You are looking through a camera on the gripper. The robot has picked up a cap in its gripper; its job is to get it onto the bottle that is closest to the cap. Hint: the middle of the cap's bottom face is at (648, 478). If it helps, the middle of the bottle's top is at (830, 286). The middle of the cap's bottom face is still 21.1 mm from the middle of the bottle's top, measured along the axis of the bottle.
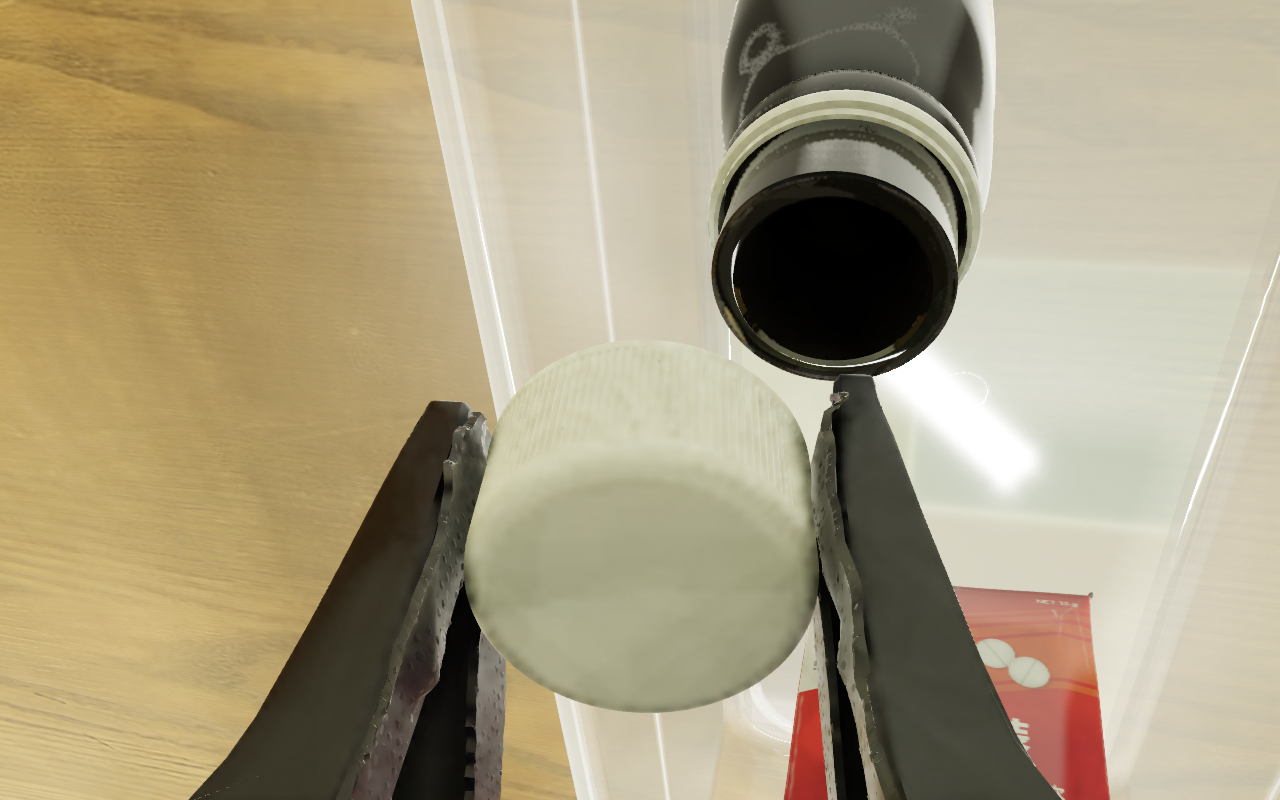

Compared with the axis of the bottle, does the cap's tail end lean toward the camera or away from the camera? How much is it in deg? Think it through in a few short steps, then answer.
Leading end at (648, 478)
10 mm back along its center line: (642, 549)
If it were straight, that would be at (622, 556)
The difference has a component of 10.3 px toward the camera
At about 7.93 px/mm, that's 10.3 / 7.93 = 1.3 mm
Its tail end leans asin(1.3 / 10) = 7° that way, so its leading end points away from the camera
Answer: Toward, 7 degrees
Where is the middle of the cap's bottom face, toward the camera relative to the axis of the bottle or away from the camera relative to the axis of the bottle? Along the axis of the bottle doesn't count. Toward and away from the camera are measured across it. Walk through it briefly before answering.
Leading end at (648, 478), bottle at (830, 286)
Gap along the axis ≈ 21.1 mm
Pushed straight on, it lands at (691, 347)
Its miss has a component of 92.5 px away from the camera
Scale that way ≈ 8.01 px/mm
Offset = 92.5 / 8.01 = 11.5 mm
Answer: Away
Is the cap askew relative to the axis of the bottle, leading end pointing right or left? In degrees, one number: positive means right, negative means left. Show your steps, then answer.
Leading end at (648, 478)
10 mm back along its center line: (642, 549)
If it were straight, that would be at (622, 556)
The difference has a component of 18.7 px right
At about 11.8 px/mm, that's 18.7 / 11.8 = 1.6 mm
Its tail end leans asin(1.6 / 10) = 9° that way, so its leading end points left
Answer: -9
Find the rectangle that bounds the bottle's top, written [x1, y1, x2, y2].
[709, 173, 958, 385]
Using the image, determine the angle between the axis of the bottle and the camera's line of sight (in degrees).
32 degrees
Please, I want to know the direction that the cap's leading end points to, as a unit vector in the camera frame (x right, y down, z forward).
[0.05, -0.54, 0.84]
